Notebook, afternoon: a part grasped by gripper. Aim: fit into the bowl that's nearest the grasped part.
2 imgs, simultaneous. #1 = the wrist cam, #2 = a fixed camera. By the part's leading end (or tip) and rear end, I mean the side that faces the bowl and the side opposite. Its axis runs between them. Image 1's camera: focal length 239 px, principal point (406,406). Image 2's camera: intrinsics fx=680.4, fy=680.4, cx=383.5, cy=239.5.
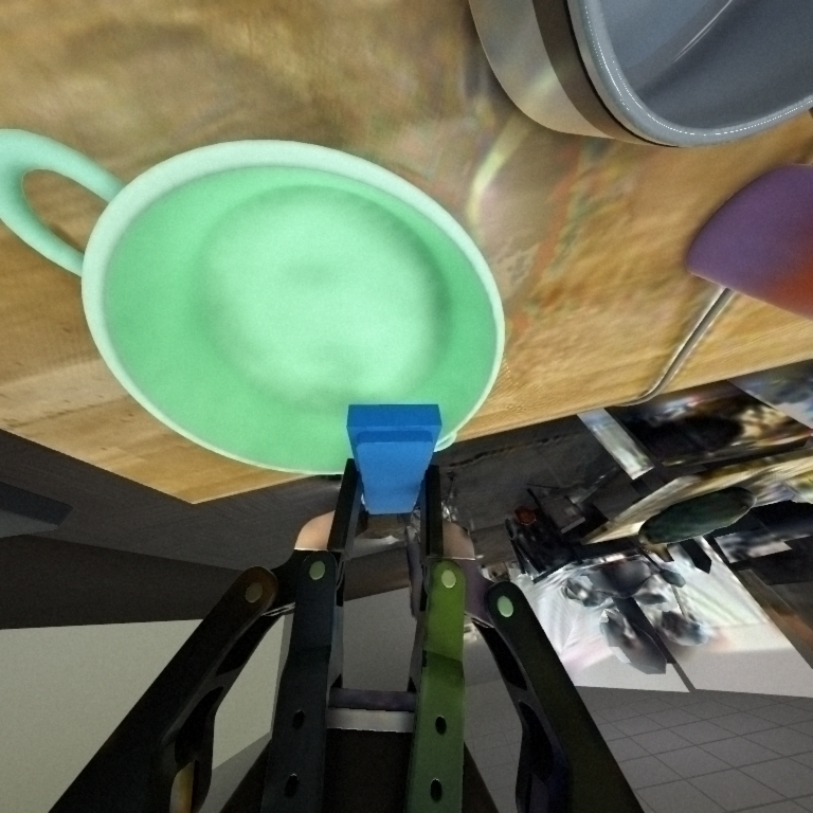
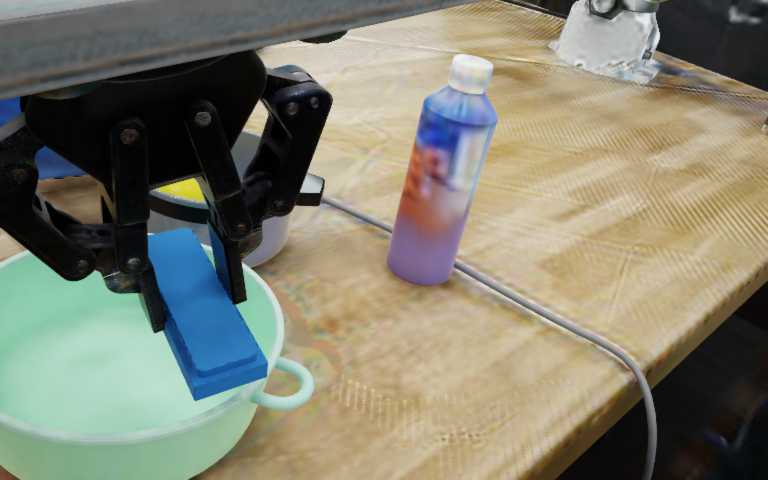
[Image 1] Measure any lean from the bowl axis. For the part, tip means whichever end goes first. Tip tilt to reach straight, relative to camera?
5° away from the camera.
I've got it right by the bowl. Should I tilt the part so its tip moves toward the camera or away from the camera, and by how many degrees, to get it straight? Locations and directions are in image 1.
Tip away from the camera, 5°
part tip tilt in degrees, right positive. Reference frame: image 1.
6
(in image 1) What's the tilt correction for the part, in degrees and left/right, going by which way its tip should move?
6° left
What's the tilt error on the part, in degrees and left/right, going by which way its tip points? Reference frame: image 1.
6° right
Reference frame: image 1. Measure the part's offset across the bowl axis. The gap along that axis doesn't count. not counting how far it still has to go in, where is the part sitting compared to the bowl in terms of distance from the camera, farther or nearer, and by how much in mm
farther, 30.7 mm
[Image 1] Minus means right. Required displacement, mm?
23.1 mm
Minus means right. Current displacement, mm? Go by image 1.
-23.1 mm
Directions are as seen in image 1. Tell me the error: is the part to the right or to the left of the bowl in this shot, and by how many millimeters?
To the right, 23.1 millimeters
